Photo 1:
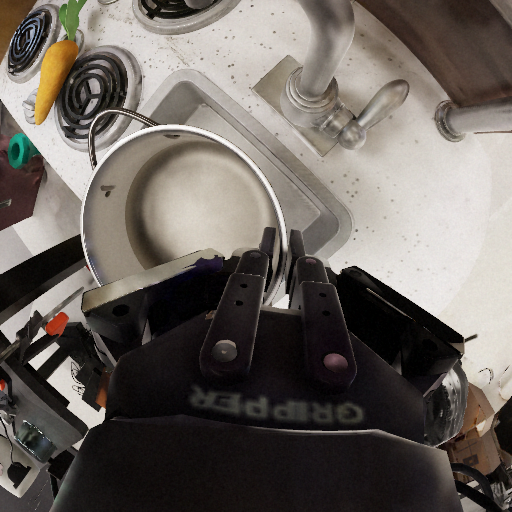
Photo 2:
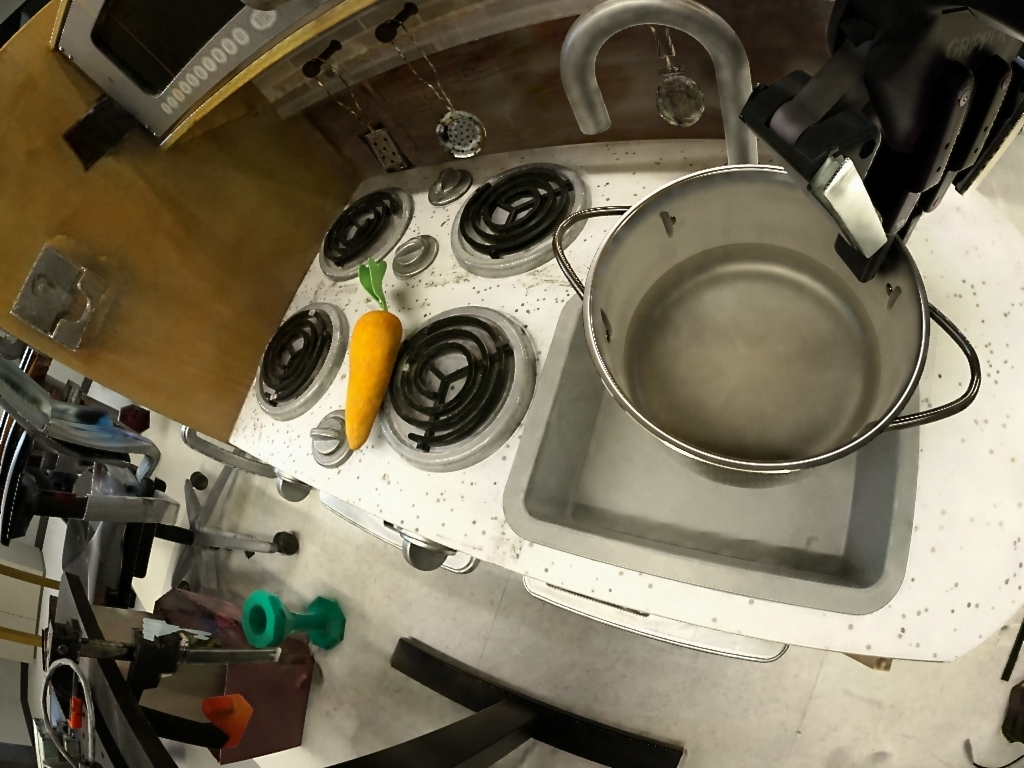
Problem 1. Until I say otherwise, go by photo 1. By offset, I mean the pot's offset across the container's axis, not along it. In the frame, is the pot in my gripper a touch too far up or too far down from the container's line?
down
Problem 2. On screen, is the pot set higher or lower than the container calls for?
lower
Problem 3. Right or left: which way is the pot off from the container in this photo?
It's off to the right.
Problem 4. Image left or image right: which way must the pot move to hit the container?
Image left
